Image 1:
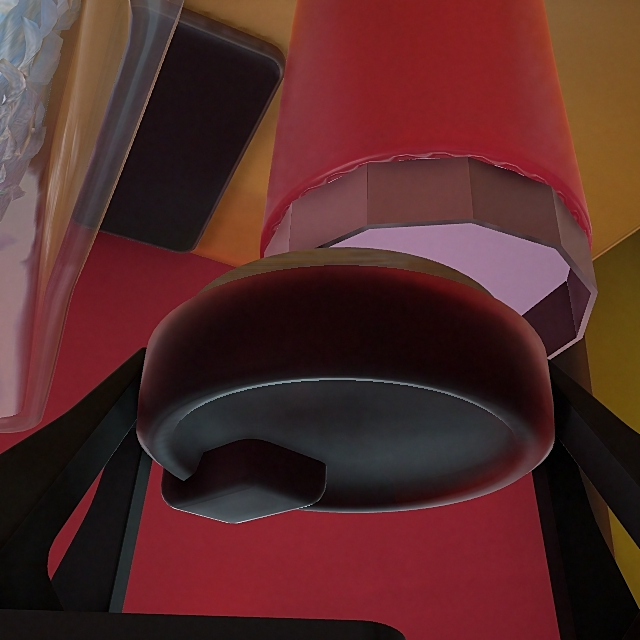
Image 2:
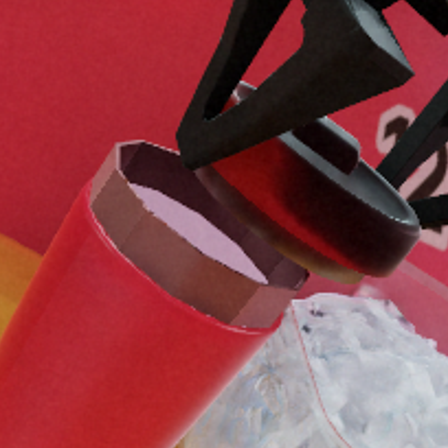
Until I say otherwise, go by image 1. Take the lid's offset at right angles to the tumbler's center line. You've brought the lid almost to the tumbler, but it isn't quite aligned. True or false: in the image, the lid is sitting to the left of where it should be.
True

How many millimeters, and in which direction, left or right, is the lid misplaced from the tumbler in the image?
18.3 mm, left

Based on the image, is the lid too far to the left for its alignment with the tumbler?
Yes

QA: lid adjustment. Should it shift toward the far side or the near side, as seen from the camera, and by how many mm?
Far side, 7.3 mm

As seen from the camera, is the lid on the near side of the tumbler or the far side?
near

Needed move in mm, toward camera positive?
-7.3 mm
